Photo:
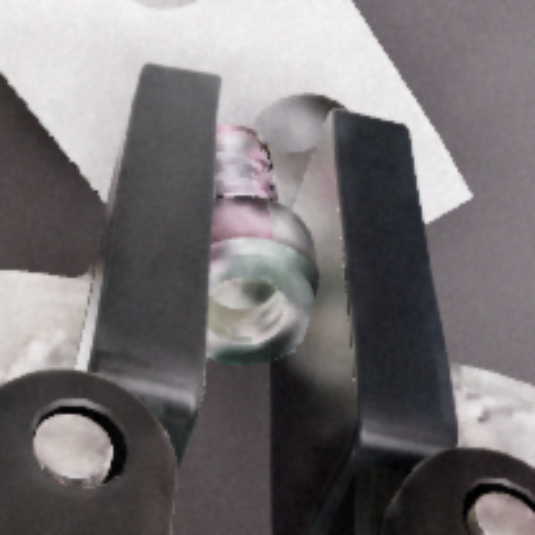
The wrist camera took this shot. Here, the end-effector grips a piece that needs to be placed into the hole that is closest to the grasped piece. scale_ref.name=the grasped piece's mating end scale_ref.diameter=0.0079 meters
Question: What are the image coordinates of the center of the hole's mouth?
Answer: [303, 147]

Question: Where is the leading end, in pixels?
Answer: [230, 159]

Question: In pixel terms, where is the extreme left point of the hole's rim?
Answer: [246, 159]

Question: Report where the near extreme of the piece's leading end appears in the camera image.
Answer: [222, 125]

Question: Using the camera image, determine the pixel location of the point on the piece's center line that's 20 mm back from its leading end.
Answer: [242, 284]

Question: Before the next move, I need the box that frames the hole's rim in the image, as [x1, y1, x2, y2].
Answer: [245, 92, 362, 198]

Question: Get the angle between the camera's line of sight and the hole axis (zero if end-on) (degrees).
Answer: 26°

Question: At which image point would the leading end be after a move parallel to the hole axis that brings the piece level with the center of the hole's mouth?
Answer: [230, 155]

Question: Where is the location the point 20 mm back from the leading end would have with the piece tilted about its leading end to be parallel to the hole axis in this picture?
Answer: [246, 267]

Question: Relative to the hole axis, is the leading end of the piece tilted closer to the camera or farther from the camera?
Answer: closer

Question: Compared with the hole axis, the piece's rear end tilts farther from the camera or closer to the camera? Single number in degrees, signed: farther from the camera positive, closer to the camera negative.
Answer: 5
